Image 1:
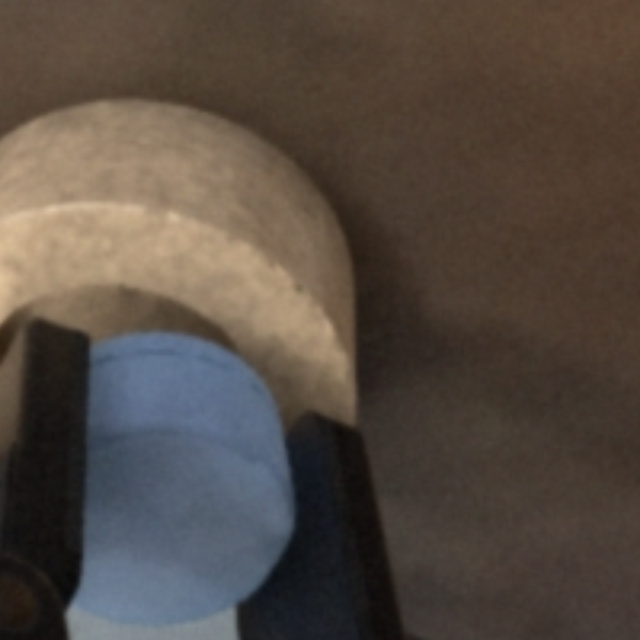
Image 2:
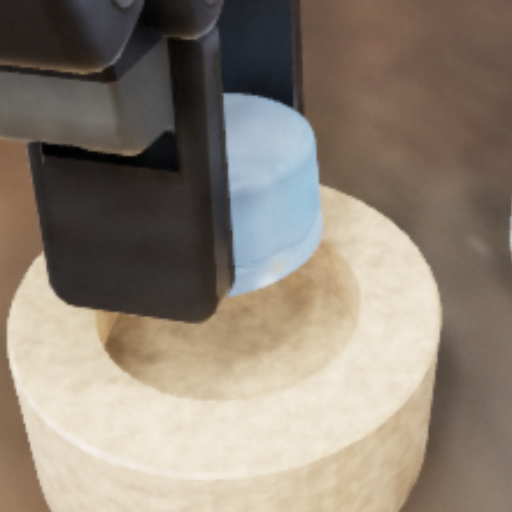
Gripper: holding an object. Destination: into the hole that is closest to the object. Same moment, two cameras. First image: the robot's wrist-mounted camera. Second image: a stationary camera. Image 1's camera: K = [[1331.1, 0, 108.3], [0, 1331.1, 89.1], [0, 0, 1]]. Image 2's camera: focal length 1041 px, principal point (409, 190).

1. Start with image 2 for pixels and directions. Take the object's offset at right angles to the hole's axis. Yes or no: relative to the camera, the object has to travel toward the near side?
Yes

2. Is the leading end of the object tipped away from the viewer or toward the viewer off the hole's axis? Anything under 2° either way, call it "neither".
toward

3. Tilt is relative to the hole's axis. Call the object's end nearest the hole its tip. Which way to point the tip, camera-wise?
Away from the camera.

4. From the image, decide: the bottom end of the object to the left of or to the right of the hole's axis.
left

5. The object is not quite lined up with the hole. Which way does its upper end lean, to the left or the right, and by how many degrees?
To the left, 3.0°
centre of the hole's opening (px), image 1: (117, 403)
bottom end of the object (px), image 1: (150, 436)
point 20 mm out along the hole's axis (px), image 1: (91, 522)
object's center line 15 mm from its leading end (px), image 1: (157, 527)
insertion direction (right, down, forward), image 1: [0.15, -0.46, 0.87]
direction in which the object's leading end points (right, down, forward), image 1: [-0.02, -0.43, 0.90]
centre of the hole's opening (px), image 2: (230, 299)
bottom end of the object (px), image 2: (210, 238)
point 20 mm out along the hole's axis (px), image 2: (224, 186)
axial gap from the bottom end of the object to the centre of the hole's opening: 7.2 mm
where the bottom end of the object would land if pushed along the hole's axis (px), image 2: (213, 276)
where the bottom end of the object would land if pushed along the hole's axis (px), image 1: (157, 396)
